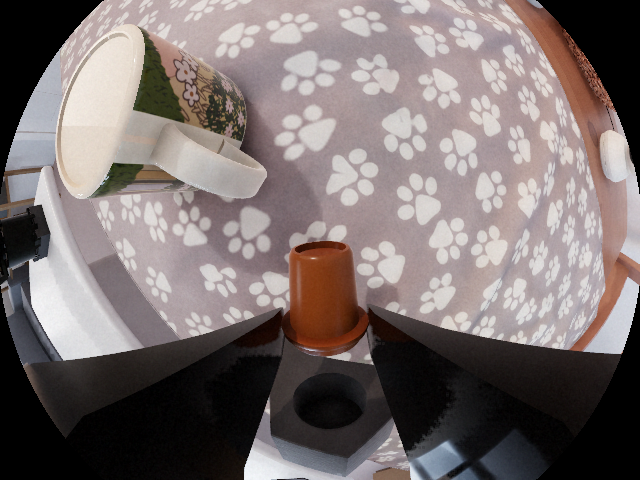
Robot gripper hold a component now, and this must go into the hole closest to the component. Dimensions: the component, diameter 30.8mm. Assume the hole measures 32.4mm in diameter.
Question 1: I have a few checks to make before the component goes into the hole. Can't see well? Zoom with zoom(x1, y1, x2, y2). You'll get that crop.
zoom(170, 180, 470, 480)
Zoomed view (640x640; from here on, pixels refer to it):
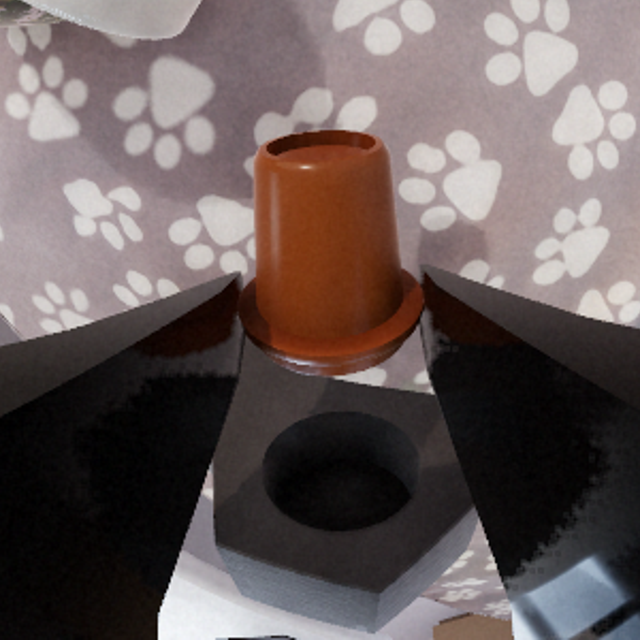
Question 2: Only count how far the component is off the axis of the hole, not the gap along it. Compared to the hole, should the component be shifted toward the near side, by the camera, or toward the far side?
Toward the near side, 5.1 mm.
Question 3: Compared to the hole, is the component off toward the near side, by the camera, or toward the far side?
Toward the far side, 5.1 mm.
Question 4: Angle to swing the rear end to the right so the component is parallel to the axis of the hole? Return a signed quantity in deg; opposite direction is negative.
0.5
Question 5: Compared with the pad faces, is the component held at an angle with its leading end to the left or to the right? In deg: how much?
Right, 0.5°
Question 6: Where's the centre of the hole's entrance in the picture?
(340, 465)
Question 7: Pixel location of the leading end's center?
(332, 327)
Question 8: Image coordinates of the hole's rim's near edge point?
(344, 531)
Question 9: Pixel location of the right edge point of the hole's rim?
(420, 459)
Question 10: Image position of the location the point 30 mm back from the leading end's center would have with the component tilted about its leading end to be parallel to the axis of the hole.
(323, 160)
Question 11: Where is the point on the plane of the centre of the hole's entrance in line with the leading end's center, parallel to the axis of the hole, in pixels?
(338, 447)
